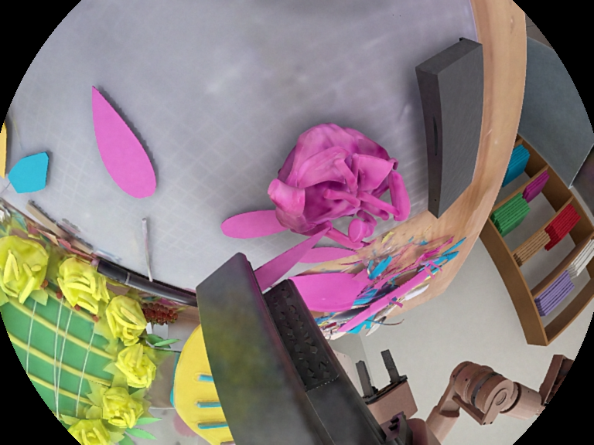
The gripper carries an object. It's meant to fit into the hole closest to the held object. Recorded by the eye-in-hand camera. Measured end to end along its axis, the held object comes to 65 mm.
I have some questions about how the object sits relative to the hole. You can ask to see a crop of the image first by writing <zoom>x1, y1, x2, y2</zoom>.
<zoom>260, 30, 530, 300</zoom>
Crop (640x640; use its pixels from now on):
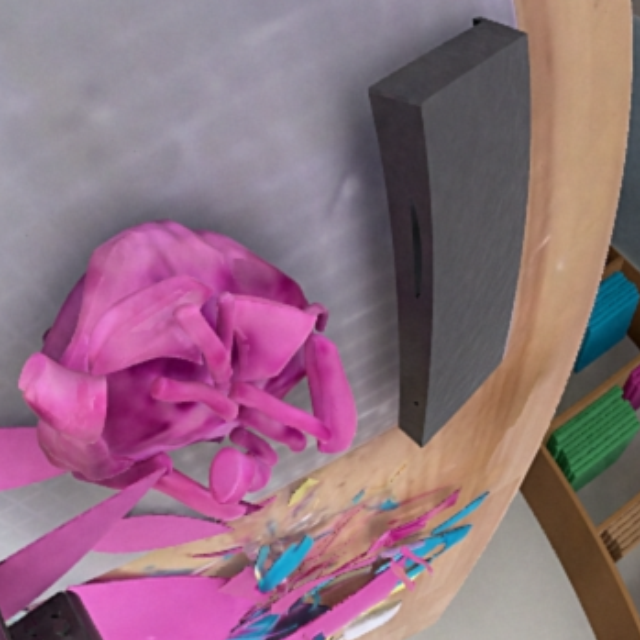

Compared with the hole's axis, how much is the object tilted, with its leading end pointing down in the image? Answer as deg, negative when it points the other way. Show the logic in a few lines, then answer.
Leading end at (167, 466)
30 mm back along its center line: (27, 575)
If it were straight, that would be at (27, 577)
The difference has a component of 1.7 px up in the image
At about 5.85 px/mm, that's 1.7 / 5.85 = 0.3 mm
Its back end leans asin(0.3 / 30) = 1° that way, so its leading end points down in the image
Answer: 1

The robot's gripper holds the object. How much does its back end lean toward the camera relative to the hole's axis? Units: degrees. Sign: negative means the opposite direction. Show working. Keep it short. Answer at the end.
Leading end at (167, 466)
30 mm back along its center line: (27, 575)
If it were straight, that would be at (27, 577)
The difference has a component of 1.1 px away from the camera
At about 2.04 px/mm, that's 1.1 / 2.04 = 0.5 mm
Its back end leans asin(0.5 / 30) = 1° that way, so its leading end points toward the camera
Answer: -1

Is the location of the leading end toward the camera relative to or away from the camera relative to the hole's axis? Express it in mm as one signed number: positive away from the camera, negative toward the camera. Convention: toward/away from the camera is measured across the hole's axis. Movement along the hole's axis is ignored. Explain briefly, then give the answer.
Leading end at (167, 466), hole at (417, 253)
Gap along the axis ≈ 65.2 mm
Pushed straight in, it lands at (427, 241)
Its miss has a component of 14.9 px toward the camera
Scale that way ≈ 2.91 px/mm
Offset = 14.9 / 2.91 = 5.1 mm
Answer: -5.1
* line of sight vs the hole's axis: 53°
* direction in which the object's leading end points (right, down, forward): [0.77, -0.63, -0.14]
